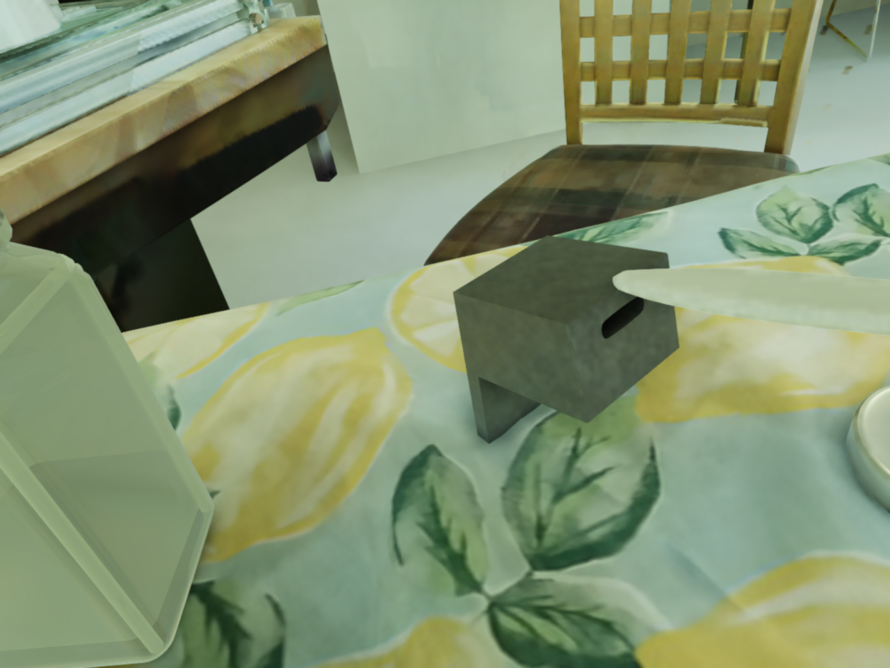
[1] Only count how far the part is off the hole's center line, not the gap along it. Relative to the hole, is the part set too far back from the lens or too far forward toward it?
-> Too far forward toward the lens, 7 mm.
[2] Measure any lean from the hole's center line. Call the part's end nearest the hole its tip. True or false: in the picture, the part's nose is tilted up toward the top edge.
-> False
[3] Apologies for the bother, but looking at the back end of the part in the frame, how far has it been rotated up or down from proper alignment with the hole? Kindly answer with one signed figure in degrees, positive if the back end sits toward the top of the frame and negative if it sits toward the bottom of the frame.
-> +4.3°
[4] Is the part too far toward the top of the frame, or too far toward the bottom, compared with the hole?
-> Too far toward the top
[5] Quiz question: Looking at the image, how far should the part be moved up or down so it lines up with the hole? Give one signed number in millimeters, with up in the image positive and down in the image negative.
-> -7 mm
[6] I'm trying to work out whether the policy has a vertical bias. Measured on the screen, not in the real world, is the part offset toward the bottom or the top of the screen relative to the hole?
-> Top
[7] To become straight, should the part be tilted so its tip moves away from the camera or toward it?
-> It should be tilted so its tip moves away from the camera.
